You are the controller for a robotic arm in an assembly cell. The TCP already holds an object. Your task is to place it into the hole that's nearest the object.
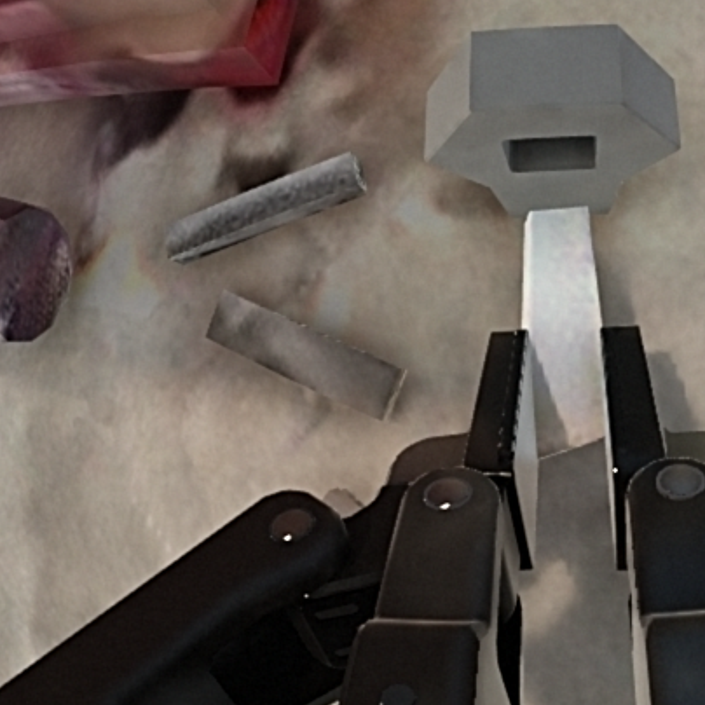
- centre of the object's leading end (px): (555, 213)
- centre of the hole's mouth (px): (552, 155)
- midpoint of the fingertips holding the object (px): (567, 376)
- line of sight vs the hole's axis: 68.7 deg
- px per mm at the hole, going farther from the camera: 2.0

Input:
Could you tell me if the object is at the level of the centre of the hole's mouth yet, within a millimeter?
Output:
no
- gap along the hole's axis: 9.5 mm
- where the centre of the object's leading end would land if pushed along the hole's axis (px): (553, 166)
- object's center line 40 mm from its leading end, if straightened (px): (564, 429)

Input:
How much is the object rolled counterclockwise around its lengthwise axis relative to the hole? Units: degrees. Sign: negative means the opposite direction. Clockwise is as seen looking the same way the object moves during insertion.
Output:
-10.5

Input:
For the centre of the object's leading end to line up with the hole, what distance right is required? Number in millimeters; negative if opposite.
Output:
-0.3

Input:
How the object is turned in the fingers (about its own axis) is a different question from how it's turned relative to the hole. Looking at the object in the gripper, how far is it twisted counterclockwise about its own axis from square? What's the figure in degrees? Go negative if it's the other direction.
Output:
-10.8

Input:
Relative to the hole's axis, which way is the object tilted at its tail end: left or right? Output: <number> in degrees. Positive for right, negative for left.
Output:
0.5

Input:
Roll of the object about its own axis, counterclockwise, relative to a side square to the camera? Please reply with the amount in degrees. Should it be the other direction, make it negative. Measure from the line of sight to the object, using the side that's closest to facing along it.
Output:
-8.6

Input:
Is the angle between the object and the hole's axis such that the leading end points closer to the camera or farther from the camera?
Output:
closer

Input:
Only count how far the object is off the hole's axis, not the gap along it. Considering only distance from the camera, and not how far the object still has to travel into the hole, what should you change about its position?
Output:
Move it closer to the camera
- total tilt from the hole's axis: 2.0 deg
